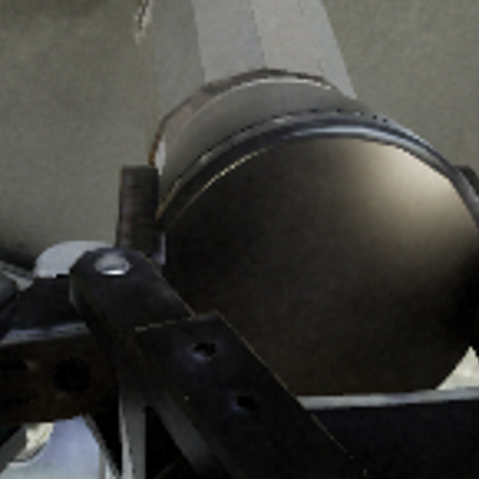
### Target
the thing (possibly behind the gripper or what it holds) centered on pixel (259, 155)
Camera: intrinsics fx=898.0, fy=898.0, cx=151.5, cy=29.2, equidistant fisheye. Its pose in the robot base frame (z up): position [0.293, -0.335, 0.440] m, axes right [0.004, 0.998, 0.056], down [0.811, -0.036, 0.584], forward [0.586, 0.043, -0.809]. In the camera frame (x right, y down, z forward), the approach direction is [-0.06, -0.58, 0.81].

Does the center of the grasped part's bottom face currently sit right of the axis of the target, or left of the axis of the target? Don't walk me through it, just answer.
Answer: Right
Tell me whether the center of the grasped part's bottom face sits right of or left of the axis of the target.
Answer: Right
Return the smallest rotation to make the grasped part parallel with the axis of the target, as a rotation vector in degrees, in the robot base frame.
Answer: [-3, 26, 0]
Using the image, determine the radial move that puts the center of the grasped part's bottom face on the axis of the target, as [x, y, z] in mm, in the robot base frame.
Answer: [0.7, -1.9, 0.0]
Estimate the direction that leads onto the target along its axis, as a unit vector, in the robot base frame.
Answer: [0.00, 0.00, -1.00]
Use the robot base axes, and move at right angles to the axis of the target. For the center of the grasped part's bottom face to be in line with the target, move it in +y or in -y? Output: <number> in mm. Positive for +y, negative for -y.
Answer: -1.9
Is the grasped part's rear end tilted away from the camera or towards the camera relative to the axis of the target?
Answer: Towards
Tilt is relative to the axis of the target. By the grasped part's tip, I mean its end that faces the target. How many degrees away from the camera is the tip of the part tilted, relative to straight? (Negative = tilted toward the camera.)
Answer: 26°
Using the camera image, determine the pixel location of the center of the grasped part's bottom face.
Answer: (277, 191)
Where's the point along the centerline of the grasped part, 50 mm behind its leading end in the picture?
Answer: (317, 296)
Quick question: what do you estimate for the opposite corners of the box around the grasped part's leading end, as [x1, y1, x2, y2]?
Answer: [159, 76, 391, 297]
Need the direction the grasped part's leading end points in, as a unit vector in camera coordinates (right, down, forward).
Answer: [0.00, -0.17, 0.99]
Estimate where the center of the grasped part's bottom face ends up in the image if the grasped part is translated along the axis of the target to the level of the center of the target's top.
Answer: (268, 152)
